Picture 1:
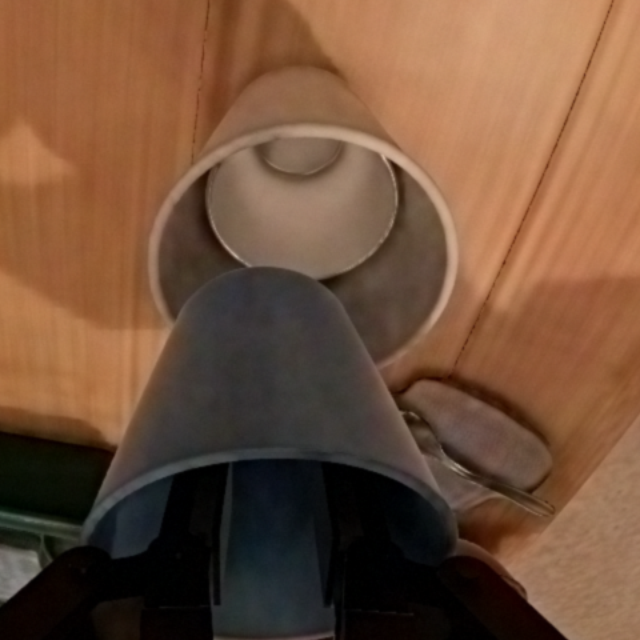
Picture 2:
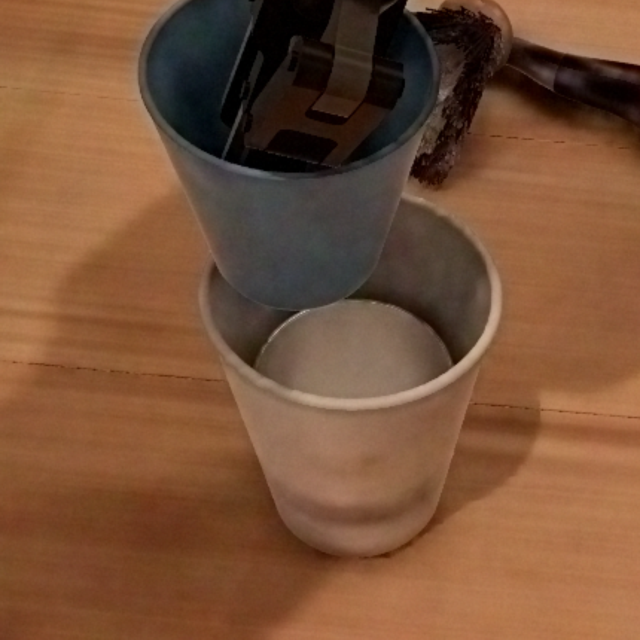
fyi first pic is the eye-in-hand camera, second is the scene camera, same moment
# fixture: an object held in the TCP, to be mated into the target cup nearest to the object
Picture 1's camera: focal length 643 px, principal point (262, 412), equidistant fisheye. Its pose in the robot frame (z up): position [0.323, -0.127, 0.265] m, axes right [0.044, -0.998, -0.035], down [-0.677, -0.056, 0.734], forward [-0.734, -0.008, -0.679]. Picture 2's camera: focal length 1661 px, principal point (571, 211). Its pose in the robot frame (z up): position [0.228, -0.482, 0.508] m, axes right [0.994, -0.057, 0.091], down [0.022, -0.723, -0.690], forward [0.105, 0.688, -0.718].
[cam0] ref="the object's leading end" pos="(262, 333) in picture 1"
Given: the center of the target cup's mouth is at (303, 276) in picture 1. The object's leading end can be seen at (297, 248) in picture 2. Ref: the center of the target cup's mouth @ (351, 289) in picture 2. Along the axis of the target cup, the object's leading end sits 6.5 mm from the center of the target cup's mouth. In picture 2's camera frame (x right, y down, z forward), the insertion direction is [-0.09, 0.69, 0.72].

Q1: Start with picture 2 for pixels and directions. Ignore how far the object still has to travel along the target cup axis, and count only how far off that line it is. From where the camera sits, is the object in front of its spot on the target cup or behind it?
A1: behind

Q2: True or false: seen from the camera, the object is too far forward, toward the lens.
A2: False

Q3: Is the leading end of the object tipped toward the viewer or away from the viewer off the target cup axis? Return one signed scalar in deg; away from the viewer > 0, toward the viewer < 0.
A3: +3

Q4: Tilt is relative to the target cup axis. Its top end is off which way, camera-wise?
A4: Toward the camera.
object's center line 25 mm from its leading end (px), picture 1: (263, 392)
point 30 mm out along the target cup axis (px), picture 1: (304, 344)
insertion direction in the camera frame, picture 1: [0.04, -0.73, 0.68]
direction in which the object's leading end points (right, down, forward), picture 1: [-0.02, -0.73, 0.68]
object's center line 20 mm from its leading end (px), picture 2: (296, 206)
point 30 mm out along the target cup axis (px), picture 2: (351, 223)
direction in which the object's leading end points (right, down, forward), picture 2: [-0.10, 0.65, 0.75]
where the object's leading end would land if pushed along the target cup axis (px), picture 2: (298, 262)
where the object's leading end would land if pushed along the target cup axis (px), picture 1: (262, 320)

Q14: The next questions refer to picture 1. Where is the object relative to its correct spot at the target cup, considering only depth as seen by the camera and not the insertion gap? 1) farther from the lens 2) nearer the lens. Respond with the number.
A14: 1

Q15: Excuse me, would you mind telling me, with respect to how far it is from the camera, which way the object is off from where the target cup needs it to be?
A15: Too far from the camera

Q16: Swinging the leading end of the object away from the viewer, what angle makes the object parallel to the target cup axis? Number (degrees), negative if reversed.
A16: 0
